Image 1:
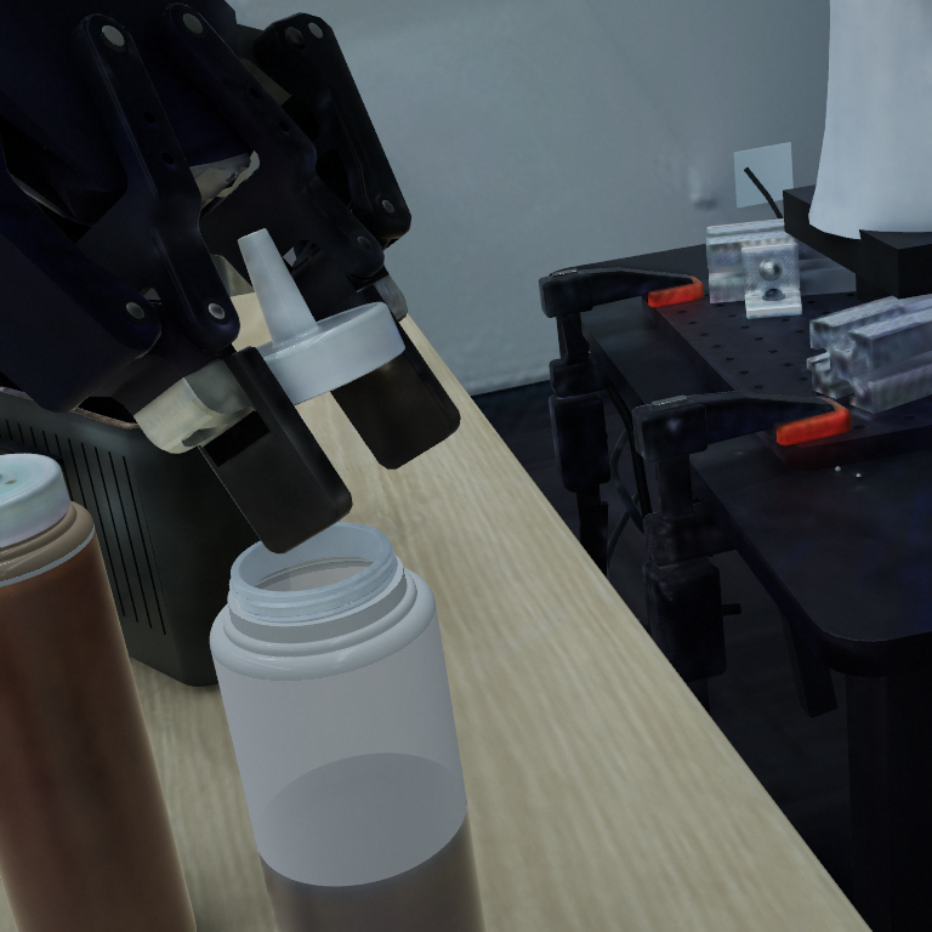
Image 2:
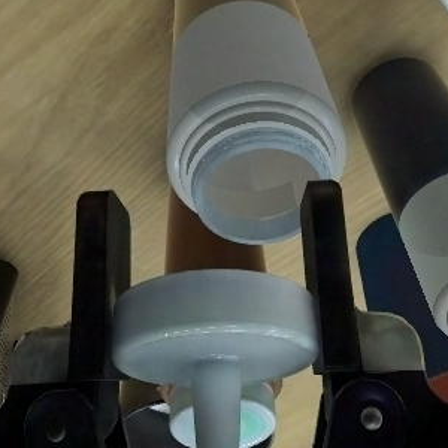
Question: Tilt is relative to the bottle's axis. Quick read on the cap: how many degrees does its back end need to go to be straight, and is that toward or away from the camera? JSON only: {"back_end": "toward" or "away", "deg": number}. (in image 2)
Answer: {"back_end": "toward", "deg": 17}

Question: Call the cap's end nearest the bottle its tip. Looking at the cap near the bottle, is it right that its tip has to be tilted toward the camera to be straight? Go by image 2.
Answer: No

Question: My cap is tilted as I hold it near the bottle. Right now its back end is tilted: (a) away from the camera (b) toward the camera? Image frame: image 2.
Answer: a

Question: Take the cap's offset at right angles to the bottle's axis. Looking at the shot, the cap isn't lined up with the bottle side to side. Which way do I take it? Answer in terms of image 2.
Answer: Right

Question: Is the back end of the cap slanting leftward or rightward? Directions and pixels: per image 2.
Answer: It slants leftward.

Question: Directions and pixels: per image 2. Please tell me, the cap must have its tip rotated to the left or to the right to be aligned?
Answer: To the left.

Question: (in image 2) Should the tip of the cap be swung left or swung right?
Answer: It should be swung left.
